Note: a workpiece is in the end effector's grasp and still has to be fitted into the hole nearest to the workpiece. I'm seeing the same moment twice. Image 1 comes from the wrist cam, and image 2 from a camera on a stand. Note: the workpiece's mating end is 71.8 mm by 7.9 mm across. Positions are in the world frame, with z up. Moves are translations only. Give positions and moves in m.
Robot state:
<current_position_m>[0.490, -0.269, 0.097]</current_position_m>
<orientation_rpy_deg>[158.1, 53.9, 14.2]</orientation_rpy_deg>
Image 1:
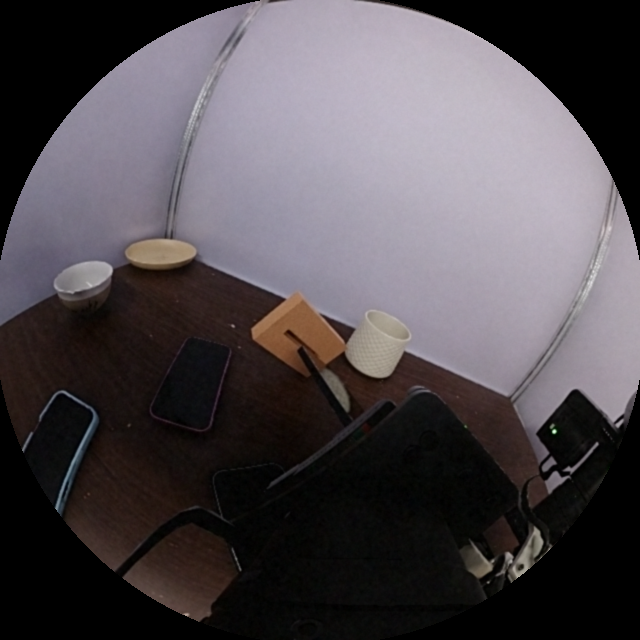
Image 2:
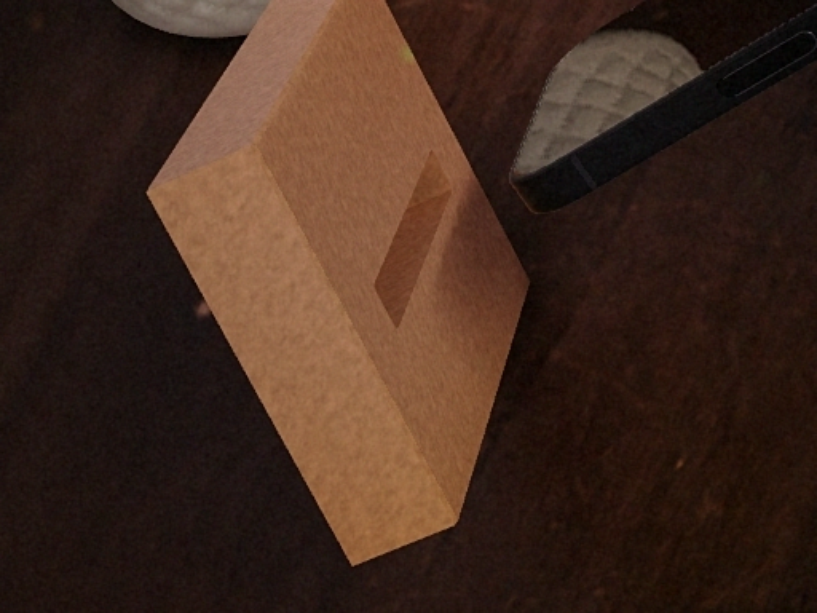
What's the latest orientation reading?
[158.1, 53.9, 14.2]
